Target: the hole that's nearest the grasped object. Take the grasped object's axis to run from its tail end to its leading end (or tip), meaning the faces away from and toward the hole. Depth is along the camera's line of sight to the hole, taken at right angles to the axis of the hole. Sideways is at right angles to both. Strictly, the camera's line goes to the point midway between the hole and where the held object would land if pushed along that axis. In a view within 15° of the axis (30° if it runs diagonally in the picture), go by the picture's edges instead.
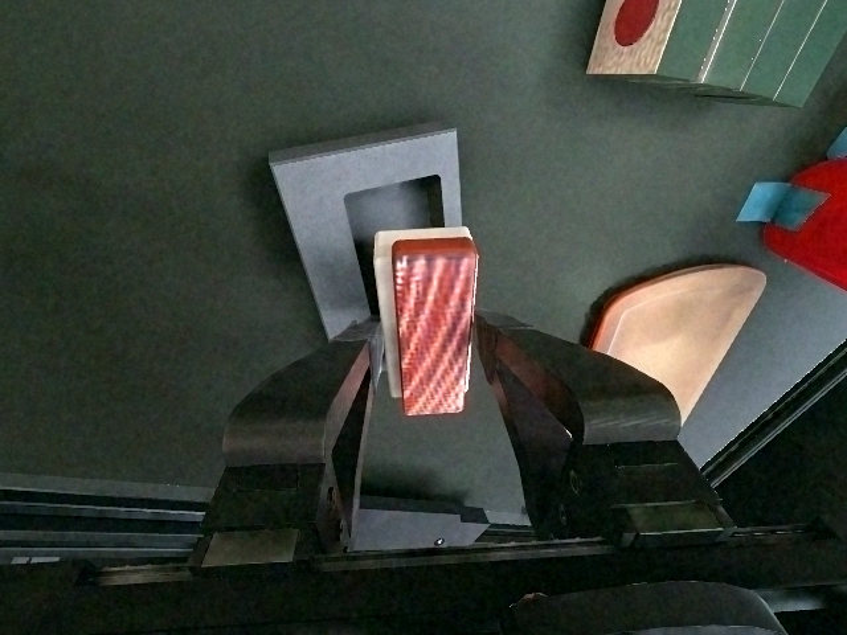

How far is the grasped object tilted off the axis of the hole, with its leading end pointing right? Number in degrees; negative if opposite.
16
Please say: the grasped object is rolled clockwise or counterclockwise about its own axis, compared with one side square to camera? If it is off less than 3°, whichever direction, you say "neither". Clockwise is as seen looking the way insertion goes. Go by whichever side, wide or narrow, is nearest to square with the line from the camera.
clockwise
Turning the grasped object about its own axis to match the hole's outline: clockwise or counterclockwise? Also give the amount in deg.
4° counterclockwise
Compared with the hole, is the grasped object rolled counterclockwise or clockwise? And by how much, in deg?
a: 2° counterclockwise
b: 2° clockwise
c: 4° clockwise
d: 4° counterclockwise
c
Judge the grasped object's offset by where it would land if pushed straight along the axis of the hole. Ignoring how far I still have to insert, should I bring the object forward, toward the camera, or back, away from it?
I should bring it forward.
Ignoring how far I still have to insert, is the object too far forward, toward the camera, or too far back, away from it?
It's too far back.
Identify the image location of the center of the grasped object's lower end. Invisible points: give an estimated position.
[424, 303]
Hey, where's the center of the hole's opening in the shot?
[406, 272]
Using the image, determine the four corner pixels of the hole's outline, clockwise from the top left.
[342, 194], [440, 173], [453, 328], [379, 351]
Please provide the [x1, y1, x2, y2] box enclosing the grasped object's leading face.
[374, 224, 468, 364]
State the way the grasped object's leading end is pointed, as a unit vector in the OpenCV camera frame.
[-0.07, -0.63, 0.77]
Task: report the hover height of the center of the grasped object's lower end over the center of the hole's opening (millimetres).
8.4
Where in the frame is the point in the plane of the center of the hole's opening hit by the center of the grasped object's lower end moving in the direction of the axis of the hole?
[417, 294]
